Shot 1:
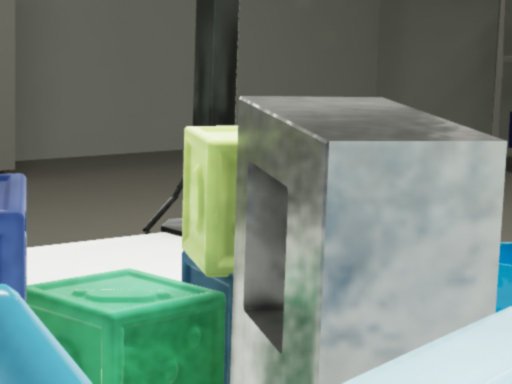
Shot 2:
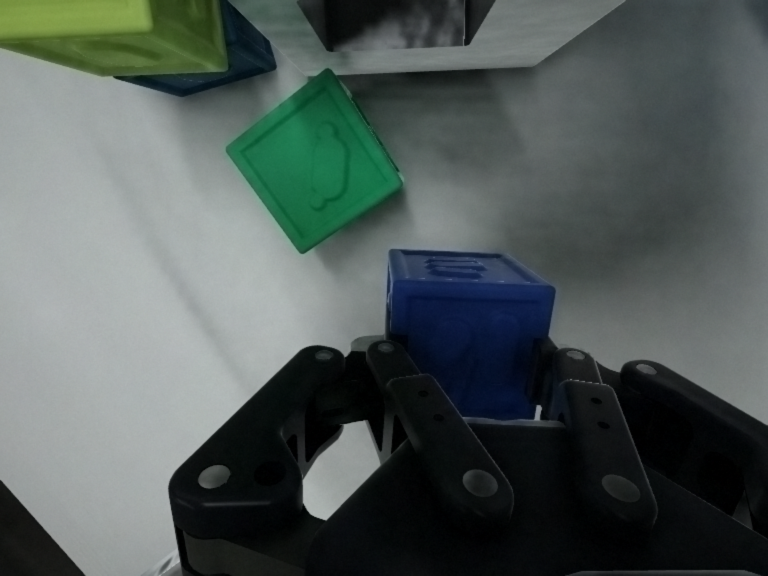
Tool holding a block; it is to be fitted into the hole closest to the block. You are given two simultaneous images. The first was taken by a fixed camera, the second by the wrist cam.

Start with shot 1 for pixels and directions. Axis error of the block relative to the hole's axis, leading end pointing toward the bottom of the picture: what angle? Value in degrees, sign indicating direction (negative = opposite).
1

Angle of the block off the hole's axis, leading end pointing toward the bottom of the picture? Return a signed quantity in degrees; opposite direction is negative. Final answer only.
1

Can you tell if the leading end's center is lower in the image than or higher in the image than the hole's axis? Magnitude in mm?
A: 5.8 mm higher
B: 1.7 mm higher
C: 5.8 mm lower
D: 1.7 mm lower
C

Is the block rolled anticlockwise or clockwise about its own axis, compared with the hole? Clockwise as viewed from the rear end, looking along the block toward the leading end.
clockwise

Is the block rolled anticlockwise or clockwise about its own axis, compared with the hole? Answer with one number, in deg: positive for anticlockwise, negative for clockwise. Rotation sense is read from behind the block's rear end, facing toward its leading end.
-3

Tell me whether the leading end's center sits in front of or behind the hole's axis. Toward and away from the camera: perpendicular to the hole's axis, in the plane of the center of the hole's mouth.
in front

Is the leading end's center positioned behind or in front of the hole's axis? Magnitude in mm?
in front, 21.3 mm

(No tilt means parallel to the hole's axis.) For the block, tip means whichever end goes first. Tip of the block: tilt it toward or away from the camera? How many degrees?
Away, 5°

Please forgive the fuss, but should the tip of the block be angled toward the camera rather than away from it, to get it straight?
No
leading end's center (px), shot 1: (26, 276)
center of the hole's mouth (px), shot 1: (264, 252)
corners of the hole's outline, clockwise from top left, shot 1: (248, 159), (288, 187), (281, 355), (243, 309)
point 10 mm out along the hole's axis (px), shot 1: (235, 253)
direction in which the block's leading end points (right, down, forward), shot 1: [0.99, 0.00, 0.16]
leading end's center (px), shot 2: (460, 264)
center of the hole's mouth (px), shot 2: (397, 27)
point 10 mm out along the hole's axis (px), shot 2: (398, 61)
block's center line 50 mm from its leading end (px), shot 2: (448, 380)
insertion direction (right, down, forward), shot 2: [-0.03, -0.96, -0.28]
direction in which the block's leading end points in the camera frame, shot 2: [0.05, -0.96, -0.29]
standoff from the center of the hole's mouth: 80.7 mm
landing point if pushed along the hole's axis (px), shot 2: (465, 24)
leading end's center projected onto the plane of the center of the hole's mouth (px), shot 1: (280, 270)

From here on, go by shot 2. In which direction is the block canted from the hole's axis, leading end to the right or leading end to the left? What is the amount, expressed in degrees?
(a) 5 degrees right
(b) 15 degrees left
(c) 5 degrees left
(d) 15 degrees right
a

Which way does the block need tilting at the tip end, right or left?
Left
